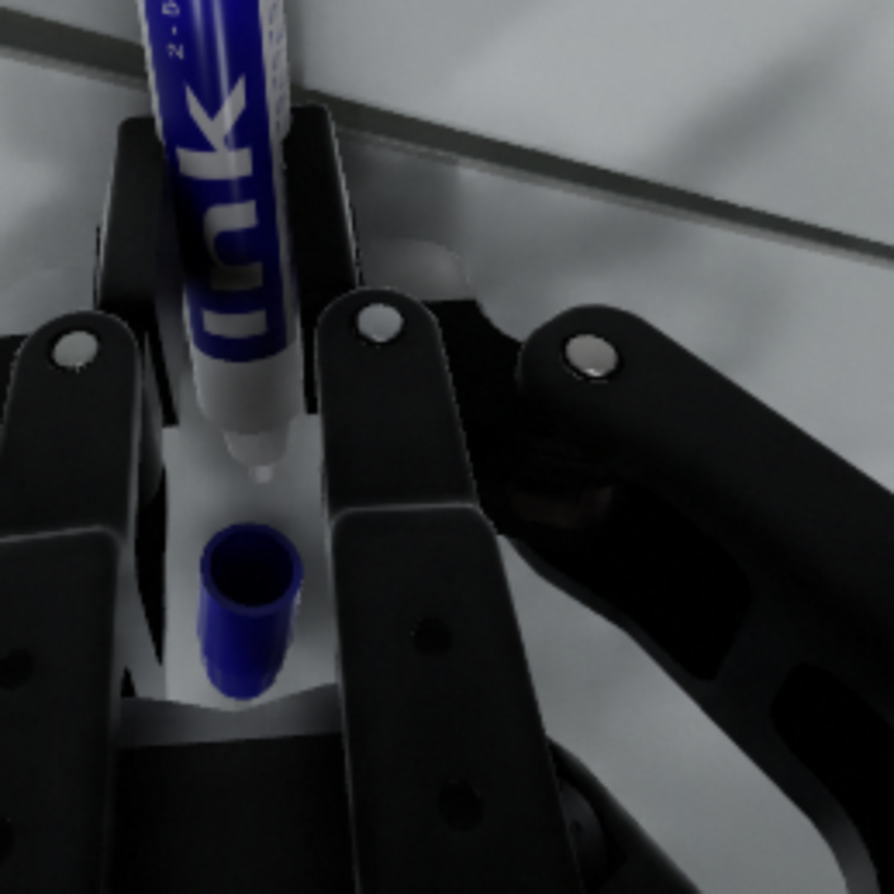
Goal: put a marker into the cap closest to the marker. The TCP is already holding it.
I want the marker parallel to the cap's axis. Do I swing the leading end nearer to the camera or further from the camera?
Nearer

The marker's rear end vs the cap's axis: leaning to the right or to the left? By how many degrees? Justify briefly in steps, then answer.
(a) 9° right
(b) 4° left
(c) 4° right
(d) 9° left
Leading end at (261, 472)
50 mm back along its center line: (235, 224)
If it were straight, that would be at (290, 218)
The difference has a component of 53.2 px to the left
At about 7.04 px/mm, that's 53.2 / 7.04 = 7.6 mm
Its rear end leans asin(7.6 / 50) = 9° that way, so its leading end points to the right
Answer: d

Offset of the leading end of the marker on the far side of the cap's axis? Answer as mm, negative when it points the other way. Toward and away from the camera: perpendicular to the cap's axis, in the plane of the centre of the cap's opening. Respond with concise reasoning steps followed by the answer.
Leading end at (261, 472), cap at (251, 567)
Gap along the axis ≈ 23.7 mm
Pushed straight in, it lands at (251, 568)
Its miss has a component of 1.5 px nearer to the camera
Scale that way ≈ 5.05 px/mm
Offset = 1.5 / 5.05 = 0.3 mm
Answer: -0.3
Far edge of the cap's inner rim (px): (255, 531)
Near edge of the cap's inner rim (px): (247, 606)
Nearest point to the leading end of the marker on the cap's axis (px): (262, 470)
